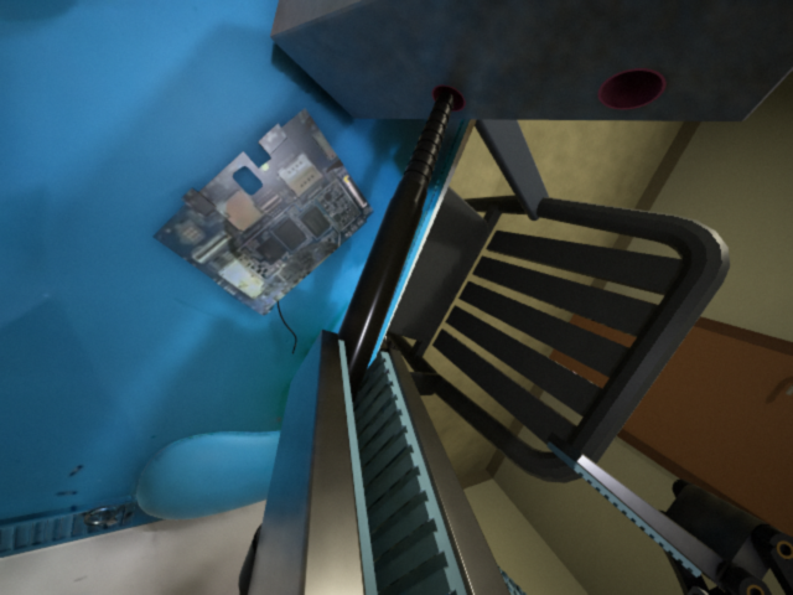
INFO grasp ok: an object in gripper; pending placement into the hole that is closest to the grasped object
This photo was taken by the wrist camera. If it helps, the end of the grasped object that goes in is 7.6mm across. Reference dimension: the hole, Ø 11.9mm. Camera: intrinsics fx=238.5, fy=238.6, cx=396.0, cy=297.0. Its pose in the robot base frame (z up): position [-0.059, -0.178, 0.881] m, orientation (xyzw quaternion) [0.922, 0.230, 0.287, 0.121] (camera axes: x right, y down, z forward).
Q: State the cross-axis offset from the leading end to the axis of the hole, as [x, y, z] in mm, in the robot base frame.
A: [1.6, 0.3, -1.4]
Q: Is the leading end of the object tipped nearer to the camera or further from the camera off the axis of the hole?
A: Further
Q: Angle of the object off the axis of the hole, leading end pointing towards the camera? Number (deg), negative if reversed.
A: -15
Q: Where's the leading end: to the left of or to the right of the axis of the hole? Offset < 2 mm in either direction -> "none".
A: none
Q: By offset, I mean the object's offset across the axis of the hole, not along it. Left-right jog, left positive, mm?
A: -0.7 mm
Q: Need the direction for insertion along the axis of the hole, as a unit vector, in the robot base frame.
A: [-0.16, 0.99, 0.00]
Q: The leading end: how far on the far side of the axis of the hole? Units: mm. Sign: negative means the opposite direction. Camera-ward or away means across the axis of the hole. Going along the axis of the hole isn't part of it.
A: -2.1
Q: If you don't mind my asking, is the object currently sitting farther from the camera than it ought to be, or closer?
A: closer
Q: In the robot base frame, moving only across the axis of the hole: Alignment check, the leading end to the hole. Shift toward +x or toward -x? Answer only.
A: +x
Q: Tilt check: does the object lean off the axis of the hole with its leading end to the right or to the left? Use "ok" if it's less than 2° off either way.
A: ok
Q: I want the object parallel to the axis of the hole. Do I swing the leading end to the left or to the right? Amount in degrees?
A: Right, 1°
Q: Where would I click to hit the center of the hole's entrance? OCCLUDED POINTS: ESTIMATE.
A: [448, 99]
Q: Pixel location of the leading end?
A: [446, 98]
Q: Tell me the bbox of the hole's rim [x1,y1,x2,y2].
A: [433, 86, 463, 110]
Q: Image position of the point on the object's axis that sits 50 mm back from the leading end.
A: [398, 226]
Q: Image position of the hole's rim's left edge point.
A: [433, 91]
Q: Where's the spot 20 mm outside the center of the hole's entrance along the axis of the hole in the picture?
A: [426, 155]
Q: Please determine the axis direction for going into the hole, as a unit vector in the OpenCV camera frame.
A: [0.37, -0.91, -0.19]
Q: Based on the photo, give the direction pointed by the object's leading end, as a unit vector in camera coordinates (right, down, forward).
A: [0.34, -0.94, 0.08]
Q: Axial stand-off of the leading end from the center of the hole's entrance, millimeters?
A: 1.2 mm
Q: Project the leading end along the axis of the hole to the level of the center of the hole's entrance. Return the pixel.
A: [447, 94]
